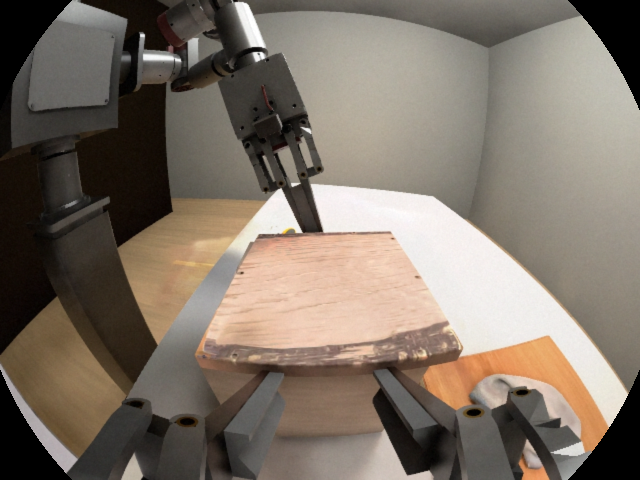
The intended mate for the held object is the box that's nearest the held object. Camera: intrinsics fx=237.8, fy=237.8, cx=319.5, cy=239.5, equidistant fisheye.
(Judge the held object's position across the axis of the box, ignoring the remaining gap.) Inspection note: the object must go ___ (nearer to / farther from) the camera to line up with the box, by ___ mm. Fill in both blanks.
Farther from, 9.2 mm
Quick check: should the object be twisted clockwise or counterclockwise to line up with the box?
counterclockwise
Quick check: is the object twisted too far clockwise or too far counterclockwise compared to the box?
clockwise
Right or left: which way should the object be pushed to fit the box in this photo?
It should be pushed to the left.
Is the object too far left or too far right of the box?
right
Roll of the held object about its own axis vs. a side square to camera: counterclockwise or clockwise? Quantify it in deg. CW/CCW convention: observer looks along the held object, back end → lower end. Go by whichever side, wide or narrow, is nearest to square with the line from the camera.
counterclockwise, 1°
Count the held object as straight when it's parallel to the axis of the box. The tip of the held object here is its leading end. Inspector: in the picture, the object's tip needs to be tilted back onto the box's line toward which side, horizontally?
Left
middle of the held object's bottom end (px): (327,286)
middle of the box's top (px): (314,287)
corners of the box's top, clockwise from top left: (249,241), (375,245), (433,363), (195,361)
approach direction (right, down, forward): [-0.06, 0.90, 0.43]
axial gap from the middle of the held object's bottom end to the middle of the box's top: 8.5 mm
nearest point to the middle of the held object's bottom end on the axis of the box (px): (314,279)
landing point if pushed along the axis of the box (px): (326,295)
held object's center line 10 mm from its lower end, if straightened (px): (328,276)
